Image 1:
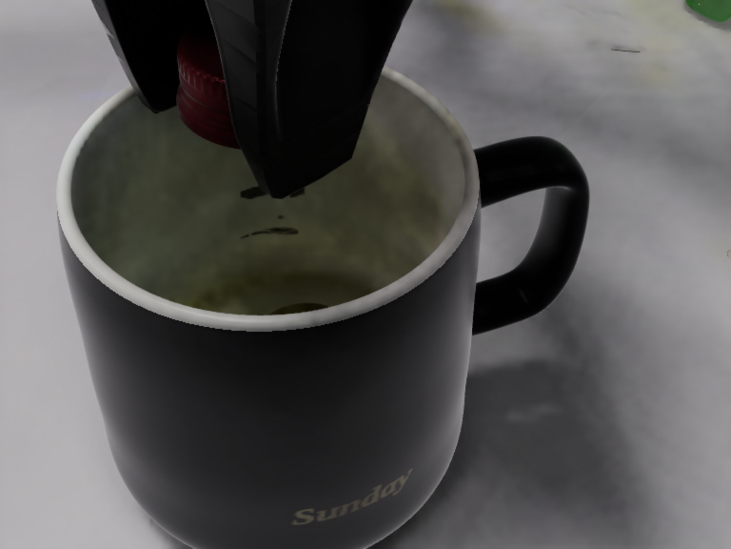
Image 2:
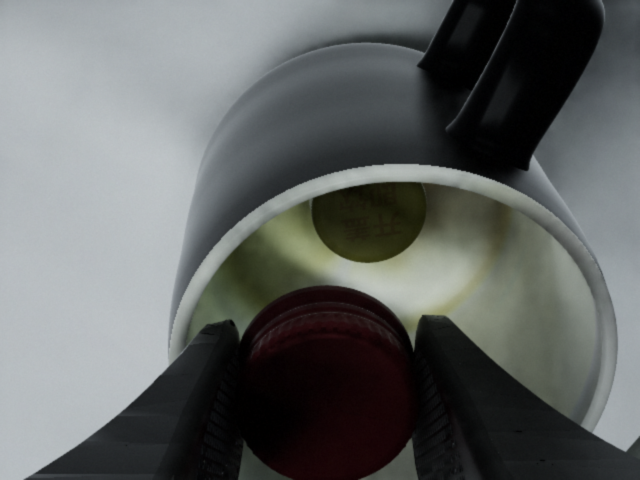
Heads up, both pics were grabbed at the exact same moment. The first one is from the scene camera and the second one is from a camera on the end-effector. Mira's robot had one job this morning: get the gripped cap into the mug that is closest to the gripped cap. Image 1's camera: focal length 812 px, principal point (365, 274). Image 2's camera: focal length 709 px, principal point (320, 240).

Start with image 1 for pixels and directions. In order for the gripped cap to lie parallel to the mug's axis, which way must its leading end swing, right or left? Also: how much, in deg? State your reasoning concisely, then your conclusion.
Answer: Leading end at (254, 104)
10 mm back along its center line: (255, 60)
If it were straight, that would be at (250, 61)
The difference has a component of 4.2 px right
At about 5.24 px/mm, that's 4.2 / 5.24 = 0.8 mm
Its rear end leans asin(0.8 / 10) = 5° that way, so its leading end points left
So: 5 deg right

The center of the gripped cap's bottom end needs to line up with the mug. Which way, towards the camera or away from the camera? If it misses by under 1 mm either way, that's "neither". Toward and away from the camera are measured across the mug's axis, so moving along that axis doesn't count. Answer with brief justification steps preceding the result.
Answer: Image 1: leading end at (254, 104), mug at (272, 161)
Image 2: leading end at (325, 367), mug at (393, 380)
Let g be the gap along the axis, d the offset away from image 1's camera, and s the offset to the right in image 1
s ≈ -2.5 mm
In image 1 it looks 11.5 mm out along the axis: 0.76 g + 0.65 d + 0.01 s = 11.5
In image 2 it looks -4.1 mm out along the axis: 0.59 g - 0.58 d - 0.56 s = -4.1
Solving: g = 3.8 mm, d = 13.3 mm
So: towards

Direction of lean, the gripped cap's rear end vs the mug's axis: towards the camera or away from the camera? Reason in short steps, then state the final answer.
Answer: If it were straight, the gripped cap would be seen about 54° from end-on
It's seen about 56° from end-on
Its rear end leans 56 - 54 = 2° away from the camera, so its leading end points towards the camera
So: away

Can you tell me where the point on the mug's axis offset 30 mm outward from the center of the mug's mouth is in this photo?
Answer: (261, 22)

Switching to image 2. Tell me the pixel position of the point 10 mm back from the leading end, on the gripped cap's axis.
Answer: (327, 399)

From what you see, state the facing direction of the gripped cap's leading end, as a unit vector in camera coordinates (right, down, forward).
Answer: [-0.02, -0.33, 0.94]

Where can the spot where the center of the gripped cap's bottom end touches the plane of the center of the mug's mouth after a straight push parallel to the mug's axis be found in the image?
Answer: (324, 354)

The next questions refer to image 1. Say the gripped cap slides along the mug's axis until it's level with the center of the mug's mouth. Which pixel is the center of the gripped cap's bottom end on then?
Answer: (256, 119)
